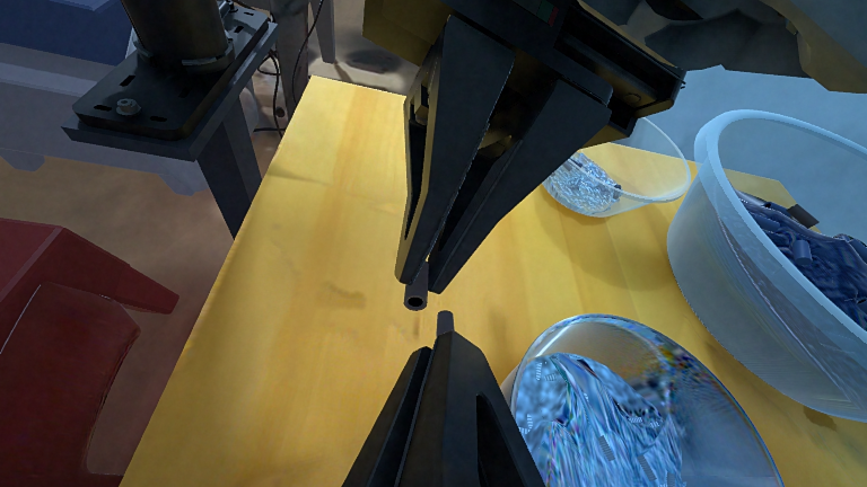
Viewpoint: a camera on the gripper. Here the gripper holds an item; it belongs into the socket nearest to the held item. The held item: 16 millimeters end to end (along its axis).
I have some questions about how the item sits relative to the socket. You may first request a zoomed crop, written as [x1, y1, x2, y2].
[350, 220, 510, 380]
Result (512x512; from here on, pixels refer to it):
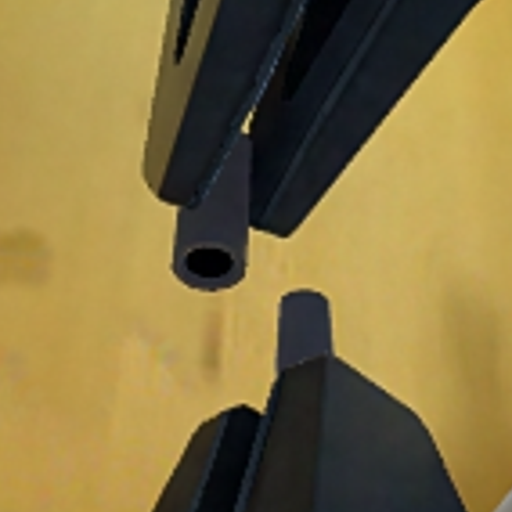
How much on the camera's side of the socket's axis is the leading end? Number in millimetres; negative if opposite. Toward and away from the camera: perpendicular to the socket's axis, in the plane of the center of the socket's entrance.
15
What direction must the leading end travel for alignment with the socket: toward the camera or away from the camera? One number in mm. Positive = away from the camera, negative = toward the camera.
15
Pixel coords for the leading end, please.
[304, 303]
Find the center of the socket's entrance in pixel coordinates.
[209, 266]
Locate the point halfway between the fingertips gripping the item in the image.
[304, 415]
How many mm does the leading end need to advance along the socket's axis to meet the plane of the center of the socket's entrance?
16 mm
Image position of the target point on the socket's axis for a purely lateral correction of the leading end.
[196, 394]
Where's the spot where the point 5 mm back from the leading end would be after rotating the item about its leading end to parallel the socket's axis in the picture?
[303, 349]
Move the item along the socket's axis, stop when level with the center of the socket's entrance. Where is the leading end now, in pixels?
[306, 175]
